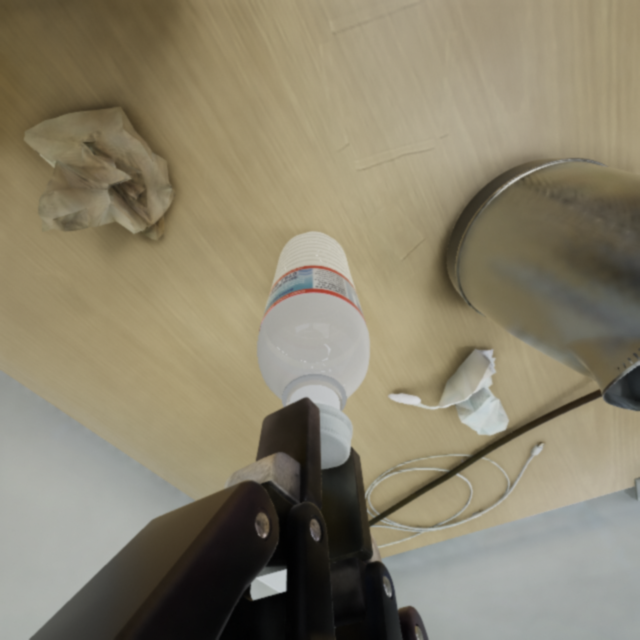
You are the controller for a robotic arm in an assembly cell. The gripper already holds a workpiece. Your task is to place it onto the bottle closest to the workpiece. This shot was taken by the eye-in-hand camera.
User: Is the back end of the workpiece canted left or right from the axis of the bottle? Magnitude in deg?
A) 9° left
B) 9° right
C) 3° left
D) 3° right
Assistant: A
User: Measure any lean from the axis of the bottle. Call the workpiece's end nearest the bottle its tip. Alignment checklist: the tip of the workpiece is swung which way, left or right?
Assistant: right
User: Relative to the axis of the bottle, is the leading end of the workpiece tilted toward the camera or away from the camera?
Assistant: Toward
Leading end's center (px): (318, 425)
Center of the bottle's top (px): (314, 419)
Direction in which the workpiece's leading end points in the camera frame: [0.13, -0.57, 0.81]
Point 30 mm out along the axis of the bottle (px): (315, 490)
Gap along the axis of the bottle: 3 mm
